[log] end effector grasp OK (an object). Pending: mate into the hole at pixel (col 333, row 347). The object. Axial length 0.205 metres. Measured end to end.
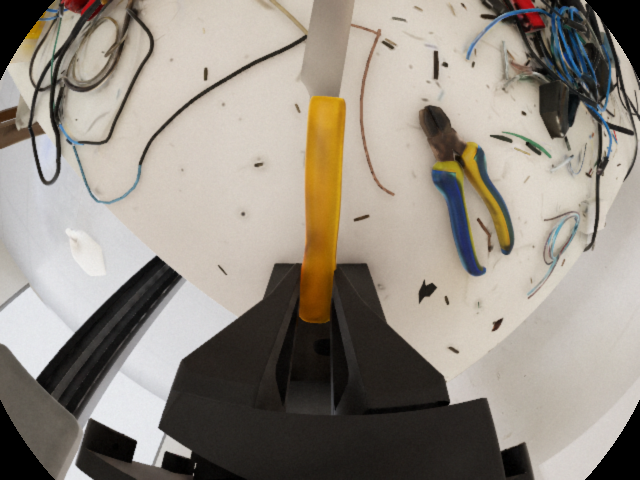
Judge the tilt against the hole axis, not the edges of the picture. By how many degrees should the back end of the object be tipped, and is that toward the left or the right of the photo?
3°, toward the left.
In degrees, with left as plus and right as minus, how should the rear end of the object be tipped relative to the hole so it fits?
+3°
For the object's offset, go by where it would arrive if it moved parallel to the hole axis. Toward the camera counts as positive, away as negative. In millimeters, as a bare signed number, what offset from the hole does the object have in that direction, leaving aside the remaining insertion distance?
-11.7
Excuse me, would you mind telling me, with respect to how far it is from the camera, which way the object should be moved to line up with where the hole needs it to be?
Nearer the camera
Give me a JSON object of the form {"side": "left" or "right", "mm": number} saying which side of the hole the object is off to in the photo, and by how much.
{"side": "left", "mm": 9.2}
